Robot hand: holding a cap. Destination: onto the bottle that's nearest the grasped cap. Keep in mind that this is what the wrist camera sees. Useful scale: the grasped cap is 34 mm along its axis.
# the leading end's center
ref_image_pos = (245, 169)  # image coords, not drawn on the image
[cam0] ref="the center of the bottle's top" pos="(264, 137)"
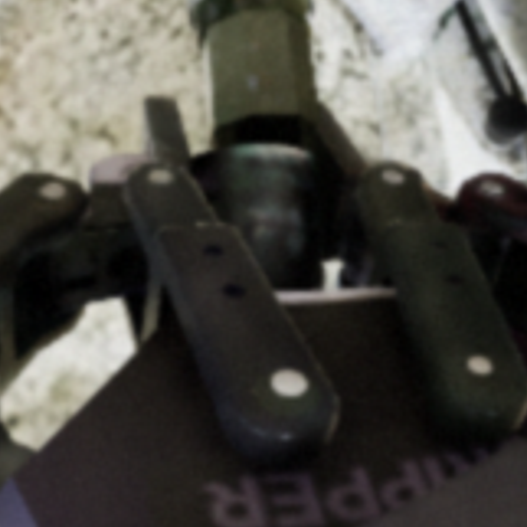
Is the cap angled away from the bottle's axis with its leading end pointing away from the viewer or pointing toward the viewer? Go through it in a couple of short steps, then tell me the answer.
If it were straight, the cap would be seen about 69° from end-on
It's seen about 72° from end-on
Its rear end leans 72 - 69 = 3° away from the viewer, so its leading end points toward the viewer
Final answer: toward

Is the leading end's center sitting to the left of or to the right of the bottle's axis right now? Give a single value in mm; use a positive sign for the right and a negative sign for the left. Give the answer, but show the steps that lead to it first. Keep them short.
Leading end at (245, 169), bottle at (264, 137)
Gap along the axis ≈ 7.2 mm
Pushed straight on, it lands at (243, 138)
Its miss has a component of 21.2 px to the left
Scale that way ≈ 4.53 px/mm
Offset = 21.2 / 4.53 = 4.7 mm
Final answer: -4.7

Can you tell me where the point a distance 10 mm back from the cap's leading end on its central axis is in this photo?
(248, 213)

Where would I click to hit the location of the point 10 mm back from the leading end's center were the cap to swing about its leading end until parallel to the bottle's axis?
(248, 212)
